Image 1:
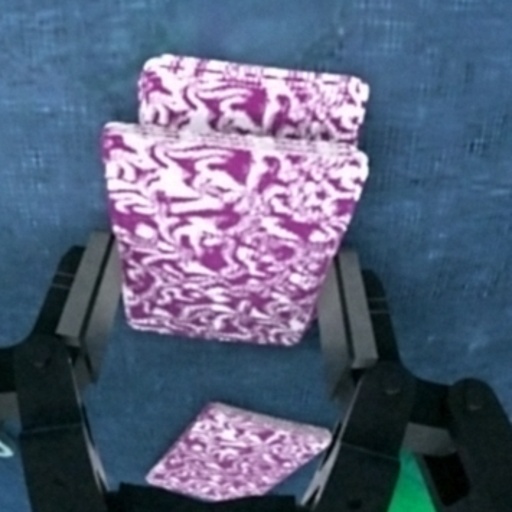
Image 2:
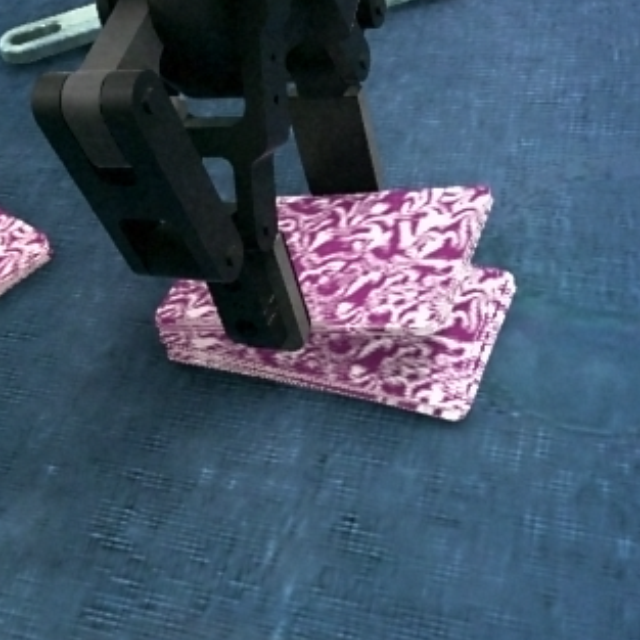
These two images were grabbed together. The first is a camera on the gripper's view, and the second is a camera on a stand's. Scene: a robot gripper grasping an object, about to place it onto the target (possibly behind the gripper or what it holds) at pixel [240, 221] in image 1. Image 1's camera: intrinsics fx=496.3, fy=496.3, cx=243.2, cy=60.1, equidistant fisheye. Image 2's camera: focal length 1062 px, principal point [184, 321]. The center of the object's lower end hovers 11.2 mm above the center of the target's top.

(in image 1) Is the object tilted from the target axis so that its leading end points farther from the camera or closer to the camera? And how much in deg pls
14.7° closer
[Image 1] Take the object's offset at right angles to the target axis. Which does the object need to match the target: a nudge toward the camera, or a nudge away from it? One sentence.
It needs a nudge toward the camera.
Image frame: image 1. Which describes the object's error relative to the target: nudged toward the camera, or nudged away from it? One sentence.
It's nudged away from the camera.
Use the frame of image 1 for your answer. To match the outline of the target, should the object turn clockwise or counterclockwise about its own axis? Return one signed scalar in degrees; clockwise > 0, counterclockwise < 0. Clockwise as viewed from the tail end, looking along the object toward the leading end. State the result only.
0.3
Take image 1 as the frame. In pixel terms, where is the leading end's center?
[222, 253]
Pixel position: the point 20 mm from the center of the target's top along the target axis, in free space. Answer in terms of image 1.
[237, 264]
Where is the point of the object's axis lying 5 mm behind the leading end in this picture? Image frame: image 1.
[220, 268]
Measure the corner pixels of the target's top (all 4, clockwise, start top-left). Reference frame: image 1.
[145, 63], [365, 84], [312, 331], [145, 315]
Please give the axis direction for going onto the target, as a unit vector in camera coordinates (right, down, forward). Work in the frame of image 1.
[0.04, -0.28, 0.96]
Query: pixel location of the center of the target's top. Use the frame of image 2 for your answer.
[333, 306]
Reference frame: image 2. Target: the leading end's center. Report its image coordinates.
[323, 266]
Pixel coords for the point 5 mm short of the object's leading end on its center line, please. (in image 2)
[317, 253]
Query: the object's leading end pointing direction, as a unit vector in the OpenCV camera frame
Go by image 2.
[0.38, 0.73, 0.56]
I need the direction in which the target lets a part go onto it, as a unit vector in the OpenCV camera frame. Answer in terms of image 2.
[0.16, 0.71, 0.68]
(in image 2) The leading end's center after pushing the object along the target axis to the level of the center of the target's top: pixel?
[325, 294]
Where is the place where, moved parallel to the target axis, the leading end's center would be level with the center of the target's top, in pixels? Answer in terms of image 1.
[225, 230]
